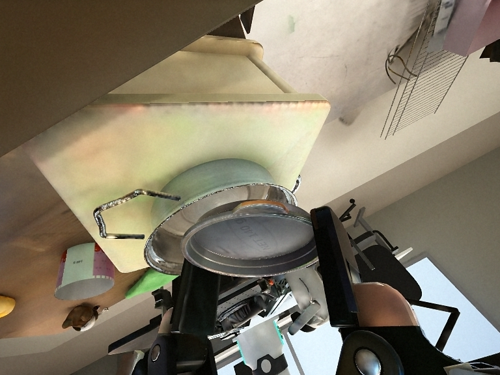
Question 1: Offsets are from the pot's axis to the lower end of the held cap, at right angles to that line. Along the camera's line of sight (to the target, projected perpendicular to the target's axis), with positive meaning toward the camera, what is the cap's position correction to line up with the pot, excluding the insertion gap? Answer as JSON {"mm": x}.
{"mm": -31}
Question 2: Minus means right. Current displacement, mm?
-13 mm
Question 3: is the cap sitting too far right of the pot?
yes
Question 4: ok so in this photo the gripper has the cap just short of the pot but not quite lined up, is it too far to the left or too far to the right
too far to the right
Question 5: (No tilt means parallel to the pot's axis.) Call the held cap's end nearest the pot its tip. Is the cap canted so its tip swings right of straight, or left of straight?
Right
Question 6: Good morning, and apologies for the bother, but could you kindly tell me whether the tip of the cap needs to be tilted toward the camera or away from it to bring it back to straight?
Toward
